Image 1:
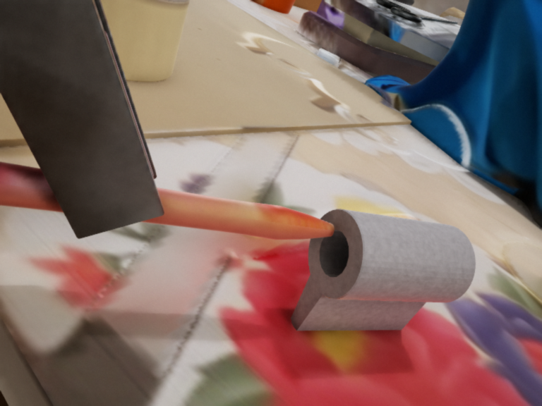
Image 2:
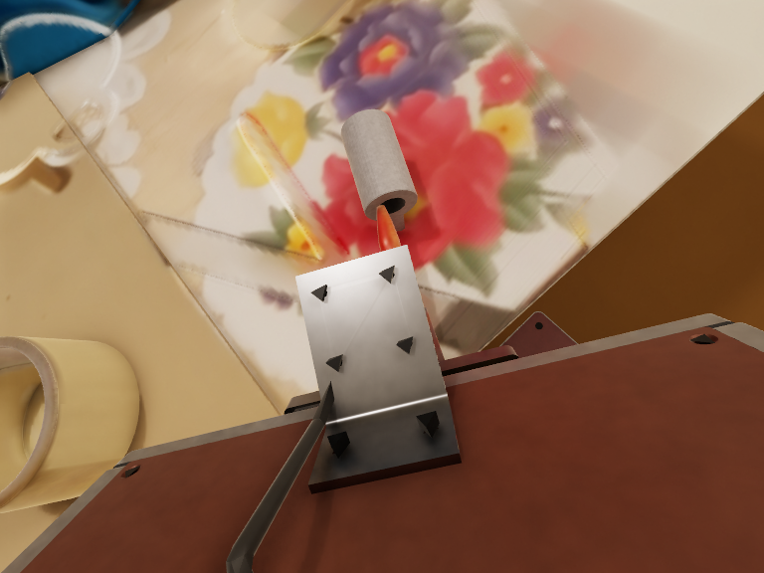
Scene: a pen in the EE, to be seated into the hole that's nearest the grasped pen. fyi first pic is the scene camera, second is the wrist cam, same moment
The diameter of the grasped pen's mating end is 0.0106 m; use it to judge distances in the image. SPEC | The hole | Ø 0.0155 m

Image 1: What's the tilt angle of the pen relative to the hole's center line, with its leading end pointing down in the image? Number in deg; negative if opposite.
1.1
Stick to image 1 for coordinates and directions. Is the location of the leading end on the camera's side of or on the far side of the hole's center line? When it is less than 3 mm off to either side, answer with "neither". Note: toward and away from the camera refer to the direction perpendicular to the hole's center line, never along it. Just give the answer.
neither
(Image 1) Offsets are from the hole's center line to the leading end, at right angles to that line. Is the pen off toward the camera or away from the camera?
away from the camera
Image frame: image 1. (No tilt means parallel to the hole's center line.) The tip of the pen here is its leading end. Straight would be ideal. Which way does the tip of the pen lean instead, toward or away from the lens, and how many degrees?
Toward the lens, 3.9°
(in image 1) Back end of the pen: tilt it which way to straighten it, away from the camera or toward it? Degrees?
Toward the camera, 3.9°
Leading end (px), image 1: [330, 230]
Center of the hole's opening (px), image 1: [333, 253]
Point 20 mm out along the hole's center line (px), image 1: [281, 248]
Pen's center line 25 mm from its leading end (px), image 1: [262, 220]
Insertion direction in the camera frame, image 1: [0.86, 0.12, 0.50]
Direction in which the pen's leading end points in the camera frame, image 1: [0.89, 0.14, 0.44]
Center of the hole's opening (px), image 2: [391, 206]
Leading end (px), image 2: [380, 207]
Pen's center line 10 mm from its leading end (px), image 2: [384, 224]
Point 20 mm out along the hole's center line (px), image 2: [402, 239]
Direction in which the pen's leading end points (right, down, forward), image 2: [-0.22, -0.94, 0.27]
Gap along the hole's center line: 1.3 mm
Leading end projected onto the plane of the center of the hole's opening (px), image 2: [380, 205]
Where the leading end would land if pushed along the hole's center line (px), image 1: [333, 230]
